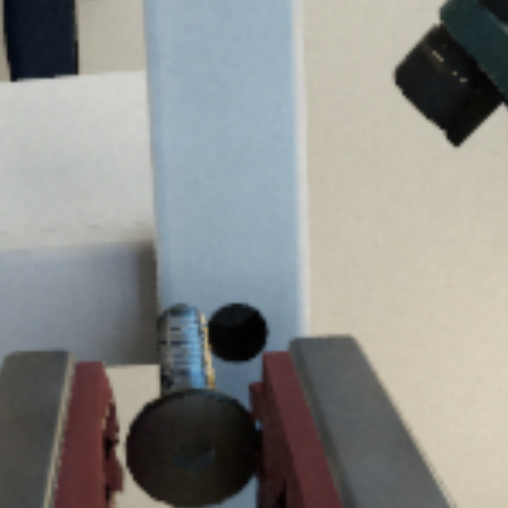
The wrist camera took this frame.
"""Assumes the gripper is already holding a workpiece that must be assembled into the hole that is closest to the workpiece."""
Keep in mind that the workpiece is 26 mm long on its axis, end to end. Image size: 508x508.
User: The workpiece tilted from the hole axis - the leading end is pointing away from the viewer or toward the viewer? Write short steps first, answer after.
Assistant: Leading end at [181, 324]
20 mm back along its center line: [190, 417]
If it were straight, that would be at [184, 399]
The difference has a component of 18.8 px away from the viewer
At about 11.59 px/mm, that's 18.8 / 11.59 = 1.6 mm
Its back end leans asin(1.6 / 20) = 5° that way, so its leading end points toward the viewer
=> toward

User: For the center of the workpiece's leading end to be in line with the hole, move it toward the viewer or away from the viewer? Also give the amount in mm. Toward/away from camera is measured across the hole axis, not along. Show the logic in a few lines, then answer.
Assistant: Leading end at [181, 324], hole at [236, 333]
Gap along the axis ≈ 1.6 mm
Pushed straight in, it lands at [180, 319]
Its miss has a component of 21.0 px toward the viewer
Scale that way ≈ 9.42 px/mm
Offset = 21.0 / 9.42 = 2.2 mm
=> 2.2 mm away
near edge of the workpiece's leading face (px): [177, 302]
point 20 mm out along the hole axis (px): [253, 408]
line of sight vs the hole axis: 18°
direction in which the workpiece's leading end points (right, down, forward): [-0.06, -0.42, 0.90]
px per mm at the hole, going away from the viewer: 9.4
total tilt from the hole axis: 5°
